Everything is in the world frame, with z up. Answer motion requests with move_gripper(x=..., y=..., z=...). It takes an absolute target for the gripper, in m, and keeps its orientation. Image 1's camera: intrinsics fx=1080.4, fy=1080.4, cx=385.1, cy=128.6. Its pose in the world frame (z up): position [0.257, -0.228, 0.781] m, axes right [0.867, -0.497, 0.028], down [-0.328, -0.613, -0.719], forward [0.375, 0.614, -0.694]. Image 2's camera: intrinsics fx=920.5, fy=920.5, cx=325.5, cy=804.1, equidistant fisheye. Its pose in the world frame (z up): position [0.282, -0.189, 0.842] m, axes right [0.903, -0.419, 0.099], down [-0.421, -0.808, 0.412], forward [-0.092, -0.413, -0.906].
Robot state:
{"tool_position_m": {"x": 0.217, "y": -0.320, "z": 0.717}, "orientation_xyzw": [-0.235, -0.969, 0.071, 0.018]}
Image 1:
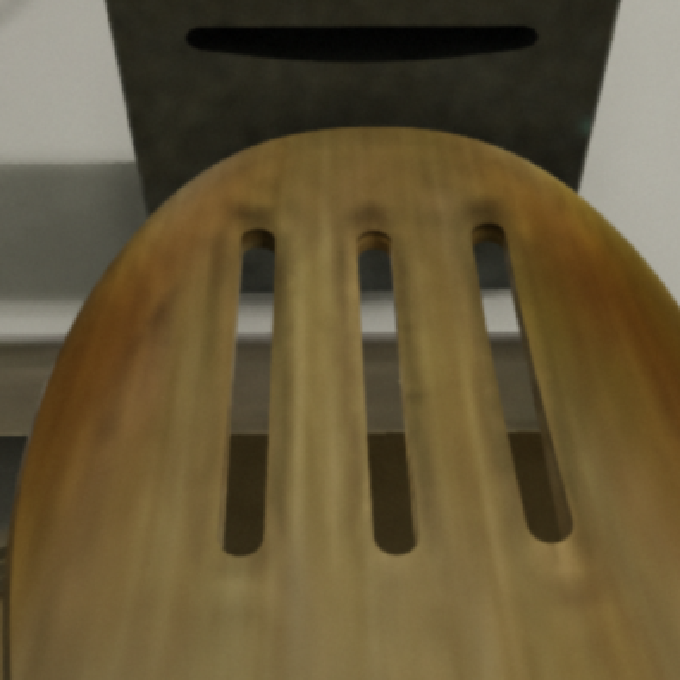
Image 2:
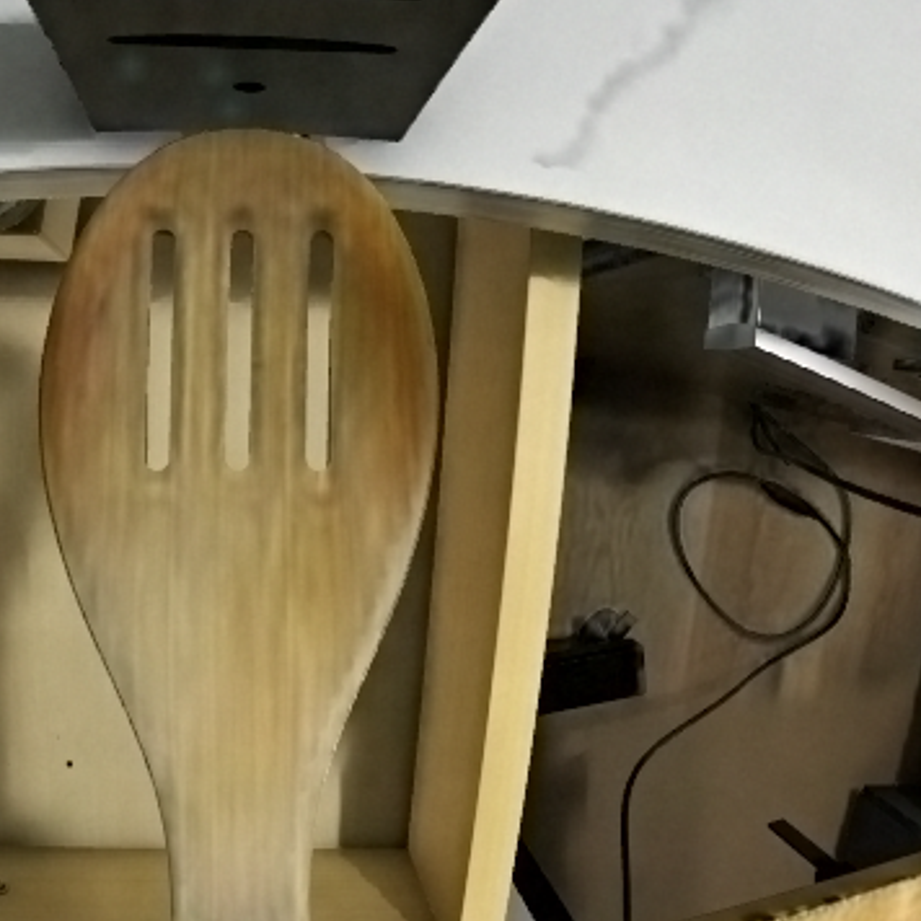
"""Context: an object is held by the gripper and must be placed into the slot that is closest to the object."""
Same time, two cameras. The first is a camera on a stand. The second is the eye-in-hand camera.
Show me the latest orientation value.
[-0.235, -0.969, 0.071, 0.018]
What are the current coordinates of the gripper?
{"x": 0.217, "y": -0.320, "z": 0.717}
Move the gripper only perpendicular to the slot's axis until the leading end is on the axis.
move_gripper(x=0.217, y=-0.320, z=0.717)
